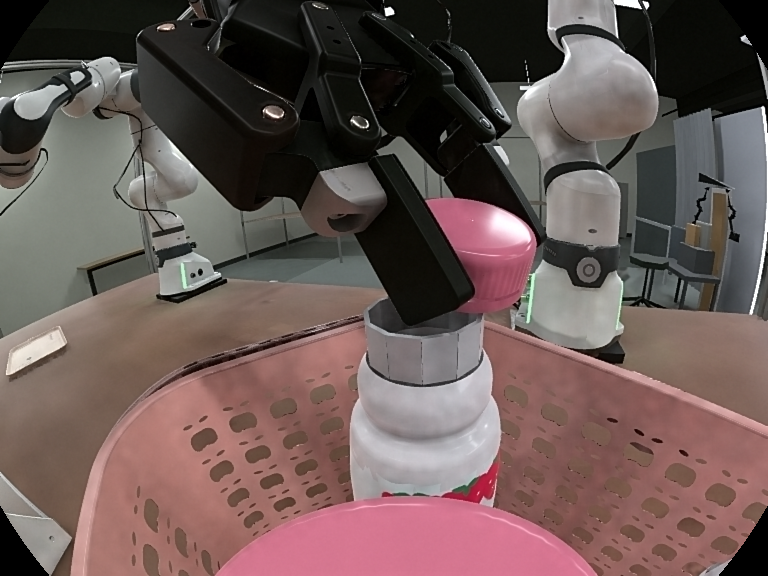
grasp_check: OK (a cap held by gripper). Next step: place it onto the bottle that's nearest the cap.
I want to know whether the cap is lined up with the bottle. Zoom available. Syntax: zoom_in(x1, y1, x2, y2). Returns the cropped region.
zoom_in(260, 130, 610, 480)
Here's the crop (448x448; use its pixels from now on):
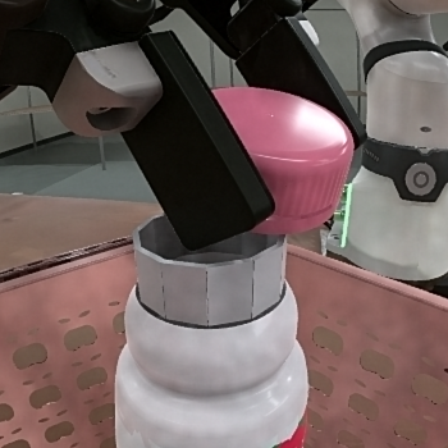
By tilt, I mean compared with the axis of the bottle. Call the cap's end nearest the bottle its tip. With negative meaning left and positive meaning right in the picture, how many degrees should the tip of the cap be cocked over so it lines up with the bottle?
8°
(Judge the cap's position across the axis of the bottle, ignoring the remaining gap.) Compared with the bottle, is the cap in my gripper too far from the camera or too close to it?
It's too far from the camera.
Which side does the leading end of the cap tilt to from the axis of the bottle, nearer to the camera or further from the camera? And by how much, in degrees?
Further, 17°
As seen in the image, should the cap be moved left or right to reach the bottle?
Left
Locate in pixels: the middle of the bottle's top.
(209, 229)
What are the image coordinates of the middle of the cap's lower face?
(257, 178)
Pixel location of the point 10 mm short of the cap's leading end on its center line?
(264, 141)
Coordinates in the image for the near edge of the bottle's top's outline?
(203, 266)
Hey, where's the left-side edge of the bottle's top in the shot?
(133, 229)
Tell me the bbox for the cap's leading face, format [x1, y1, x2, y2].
[173, 139, 338, 234]
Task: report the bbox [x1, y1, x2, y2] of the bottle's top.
[132, 204, 286, 266]
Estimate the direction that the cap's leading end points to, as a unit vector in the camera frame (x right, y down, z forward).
[-0.02, 0.80, 0.60]
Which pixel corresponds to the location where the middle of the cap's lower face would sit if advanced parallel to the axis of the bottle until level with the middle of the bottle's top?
(257, 212)
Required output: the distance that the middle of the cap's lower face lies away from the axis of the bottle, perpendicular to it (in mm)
15.5 mm
